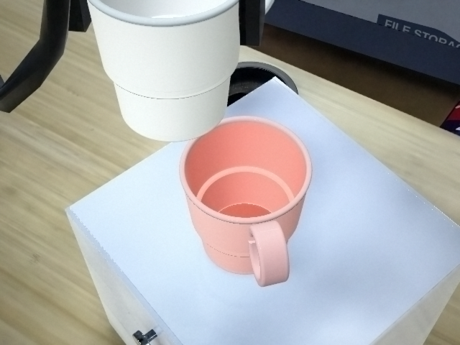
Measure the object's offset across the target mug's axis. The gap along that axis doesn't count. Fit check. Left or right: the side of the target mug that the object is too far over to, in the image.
Left
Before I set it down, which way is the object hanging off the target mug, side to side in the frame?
Left
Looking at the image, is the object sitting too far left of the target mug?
Yes
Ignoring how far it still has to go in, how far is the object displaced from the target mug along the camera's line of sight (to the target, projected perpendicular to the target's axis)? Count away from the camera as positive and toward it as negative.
+13.9 mm
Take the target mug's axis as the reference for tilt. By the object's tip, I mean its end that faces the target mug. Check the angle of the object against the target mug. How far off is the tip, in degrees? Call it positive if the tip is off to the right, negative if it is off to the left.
-2.1°
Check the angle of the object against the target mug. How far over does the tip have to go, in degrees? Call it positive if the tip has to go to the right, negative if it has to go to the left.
+2.1°
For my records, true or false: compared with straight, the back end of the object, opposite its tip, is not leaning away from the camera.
False
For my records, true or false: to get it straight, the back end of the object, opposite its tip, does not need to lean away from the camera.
True
